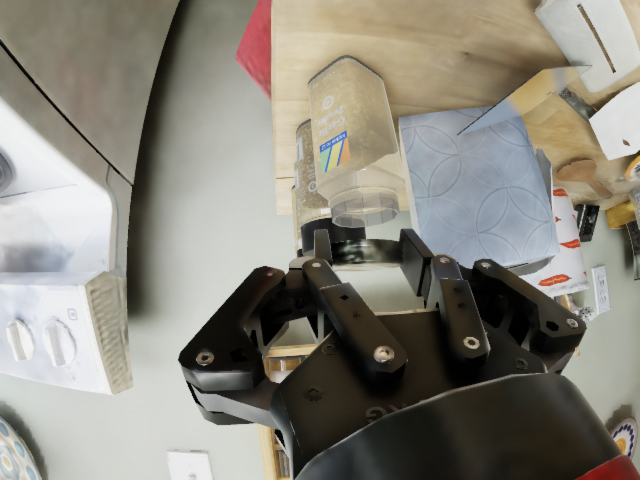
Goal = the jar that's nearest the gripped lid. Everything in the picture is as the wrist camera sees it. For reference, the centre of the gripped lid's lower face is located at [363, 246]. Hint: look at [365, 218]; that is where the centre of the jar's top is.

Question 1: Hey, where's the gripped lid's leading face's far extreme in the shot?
[364, 252]
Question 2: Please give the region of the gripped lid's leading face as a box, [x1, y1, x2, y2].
[323, 238, 402, 253]
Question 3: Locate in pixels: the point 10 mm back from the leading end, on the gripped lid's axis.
[364, 264]
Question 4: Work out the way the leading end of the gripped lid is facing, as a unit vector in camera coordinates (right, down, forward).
[-0.02, -0.98, 0.20]
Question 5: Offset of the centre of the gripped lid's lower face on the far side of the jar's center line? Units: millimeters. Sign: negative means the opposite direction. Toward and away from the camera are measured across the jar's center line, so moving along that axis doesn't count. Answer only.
2.7
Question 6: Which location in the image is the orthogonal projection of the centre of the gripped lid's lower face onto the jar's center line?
[368, 245]
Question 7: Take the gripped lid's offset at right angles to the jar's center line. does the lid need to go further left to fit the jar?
no
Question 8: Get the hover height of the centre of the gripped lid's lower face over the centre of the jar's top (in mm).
15.4
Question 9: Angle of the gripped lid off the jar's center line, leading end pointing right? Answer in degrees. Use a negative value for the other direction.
3
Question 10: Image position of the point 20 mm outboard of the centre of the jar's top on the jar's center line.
[369, 253]
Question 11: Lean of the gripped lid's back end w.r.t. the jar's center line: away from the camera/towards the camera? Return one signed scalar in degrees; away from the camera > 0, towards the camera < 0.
1
